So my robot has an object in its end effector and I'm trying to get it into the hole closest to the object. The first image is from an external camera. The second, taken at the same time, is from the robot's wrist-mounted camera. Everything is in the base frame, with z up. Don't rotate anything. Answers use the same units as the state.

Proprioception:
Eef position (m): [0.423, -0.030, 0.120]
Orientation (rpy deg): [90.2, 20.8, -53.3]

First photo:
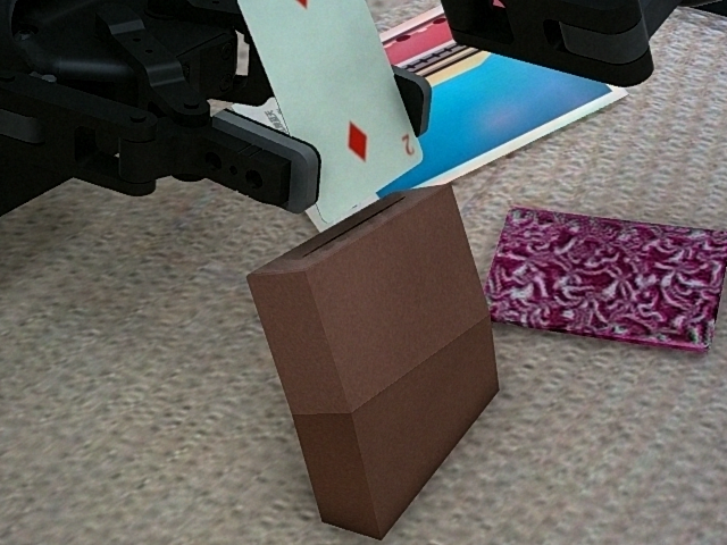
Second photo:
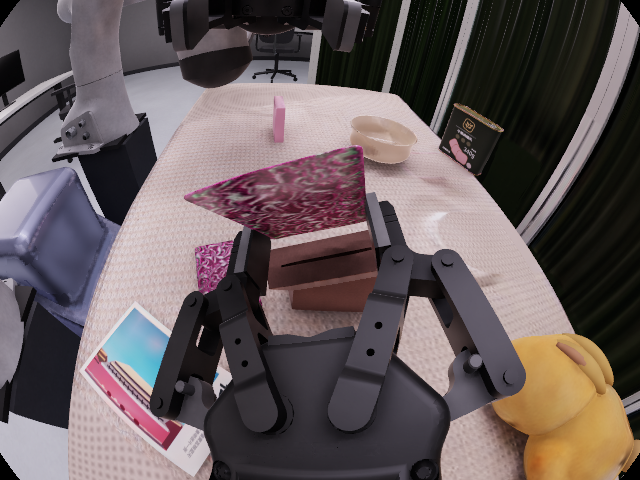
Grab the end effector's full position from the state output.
[0.423, -0.030, 0.120]

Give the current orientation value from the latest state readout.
[90.2, 20.8, -53.3]

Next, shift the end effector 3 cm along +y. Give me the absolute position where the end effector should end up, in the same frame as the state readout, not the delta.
[0.423, 0.000, 0.120]
